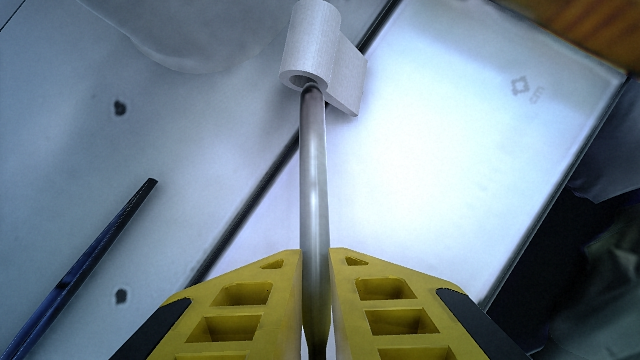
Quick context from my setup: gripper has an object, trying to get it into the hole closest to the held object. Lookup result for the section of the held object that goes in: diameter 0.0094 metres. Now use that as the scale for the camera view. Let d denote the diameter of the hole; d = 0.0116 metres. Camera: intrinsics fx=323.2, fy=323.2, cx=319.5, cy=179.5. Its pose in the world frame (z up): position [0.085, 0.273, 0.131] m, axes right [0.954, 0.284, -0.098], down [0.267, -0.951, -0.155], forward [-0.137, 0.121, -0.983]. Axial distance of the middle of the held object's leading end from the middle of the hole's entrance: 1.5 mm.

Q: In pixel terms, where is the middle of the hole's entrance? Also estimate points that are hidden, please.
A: (303, 82)
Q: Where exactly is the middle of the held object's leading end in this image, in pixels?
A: (311, 87)
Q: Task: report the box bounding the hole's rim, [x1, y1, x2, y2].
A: [288, 74, 318, 89]
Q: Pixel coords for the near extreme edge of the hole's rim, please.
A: (304, 75)
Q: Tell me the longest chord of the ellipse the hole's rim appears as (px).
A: 30 px
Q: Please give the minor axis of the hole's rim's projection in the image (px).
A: 12 px
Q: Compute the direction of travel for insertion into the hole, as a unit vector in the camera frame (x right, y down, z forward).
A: [0.18, -0.97, 0.14]
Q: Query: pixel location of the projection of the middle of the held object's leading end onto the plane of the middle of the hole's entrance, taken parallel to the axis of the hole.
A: (312, 84)
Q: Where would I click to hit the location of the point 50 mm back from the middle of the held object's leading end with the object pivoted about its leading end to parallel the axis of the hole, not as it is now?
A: (286, 214)
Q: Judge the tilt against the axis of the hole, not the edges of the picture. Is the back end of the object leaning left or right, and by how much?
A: Right, 9°
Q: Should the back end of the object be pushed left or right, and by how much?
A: Left, 9°
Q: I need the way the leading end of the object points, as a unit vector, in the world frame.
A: [-0.33, 0.90, -0.27]
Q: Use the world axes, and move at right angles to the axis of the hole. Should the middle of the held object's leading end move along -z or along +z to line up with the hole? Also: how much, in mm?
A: +z, 0.5 mm
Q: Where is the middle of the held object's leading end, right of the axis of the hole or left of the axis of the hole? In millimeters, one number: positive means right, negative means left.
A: 3.4
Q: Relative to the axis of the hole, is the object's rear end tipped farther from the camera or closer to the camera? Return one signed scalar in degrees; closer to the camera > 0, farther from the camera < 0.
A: 19
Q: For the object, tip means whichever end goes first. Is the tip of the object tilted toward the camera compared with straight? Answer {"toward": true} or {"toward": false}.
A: {"toward": false}
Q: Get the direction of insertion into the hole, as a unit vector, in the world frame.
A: [-0.11, 0.99, 0.00]
